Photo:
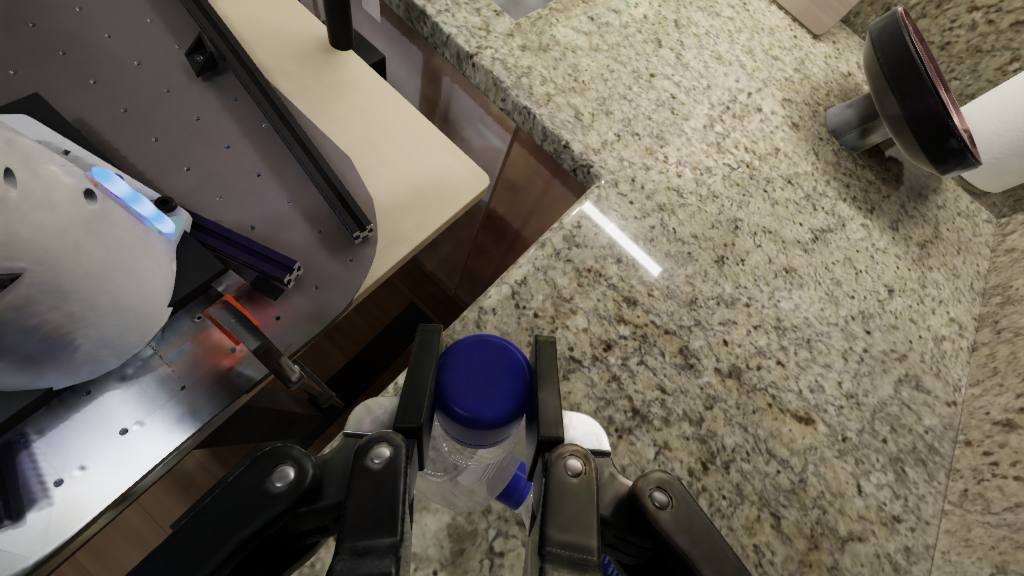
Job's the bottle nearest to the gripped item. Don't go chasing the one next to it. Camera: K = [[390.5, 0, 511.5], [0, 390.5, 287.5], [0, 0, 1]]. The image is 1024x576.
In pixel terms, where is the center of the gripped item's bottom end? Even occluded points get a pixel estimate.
(480, 402)
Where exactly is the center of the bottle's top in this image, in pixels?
(484, 424)
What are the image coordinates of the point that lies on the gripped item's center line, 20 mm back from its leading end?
(484, 377)
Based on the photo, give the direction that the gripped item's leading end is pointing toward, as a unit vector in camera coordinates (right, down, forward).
[-0.12, 0.61, 0.78]
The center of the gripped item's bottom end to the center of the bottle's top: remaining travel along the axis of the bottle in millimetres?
Can't tell exactly when looking along the axis: about 3 to 19 mm. A side view would settle it.
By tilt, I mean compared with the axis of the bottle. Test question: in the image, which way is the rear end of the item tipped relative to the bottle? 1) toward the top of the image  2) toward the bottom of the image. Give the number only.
1
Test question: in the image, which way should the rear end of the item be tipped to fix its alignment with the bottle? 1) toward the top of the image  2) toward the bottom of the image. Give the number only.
2
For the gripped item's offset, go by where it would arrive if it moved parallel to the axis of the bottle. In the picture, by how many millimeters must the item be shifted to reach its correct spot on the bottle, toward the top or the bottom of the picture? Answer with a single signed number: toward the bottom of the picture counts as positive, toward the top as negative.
+6.6 mm
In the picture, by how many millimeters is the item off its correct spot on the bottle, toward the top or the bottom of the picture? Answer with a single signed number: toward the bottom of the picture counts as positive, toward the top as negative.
-6.6 mm
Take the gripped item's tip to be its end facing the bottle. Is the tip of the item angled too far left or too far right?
Too far right
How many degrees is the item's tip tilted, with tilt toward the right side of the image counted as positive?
7.3°
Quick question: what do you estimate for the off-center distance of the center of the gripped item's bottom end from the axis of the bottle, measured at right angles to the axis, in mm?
7.4 mm
